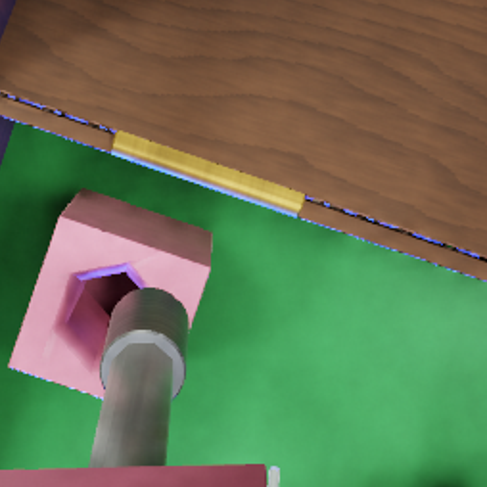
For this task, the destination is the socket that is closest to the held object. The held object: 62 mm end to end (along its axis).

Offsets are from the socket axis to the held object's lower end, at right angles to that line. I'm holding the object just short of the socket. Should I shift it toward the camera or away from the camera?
I should shift it away from the camera.

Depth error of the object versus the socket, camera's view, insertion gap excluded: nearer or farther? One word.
nearer

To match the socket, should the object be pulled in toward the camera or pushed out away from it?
Pushed out

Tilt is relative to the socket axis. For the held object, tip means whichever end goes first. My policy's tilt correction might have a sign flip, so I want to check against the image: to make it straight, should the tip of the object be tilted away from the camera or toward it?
The tip should be tilted away from the camera.

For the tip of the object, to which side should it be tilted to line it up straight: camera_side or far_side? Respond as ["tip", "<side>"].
["tip", "far_side"]

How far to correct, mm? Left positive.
6.2 mm

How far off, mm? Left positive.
-6.2 mm

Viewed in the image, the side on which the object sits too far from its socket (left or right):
Right

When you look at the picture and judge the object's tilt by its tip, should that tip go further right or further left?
The tip should go further right.

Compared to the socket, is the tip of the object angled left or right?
Left.
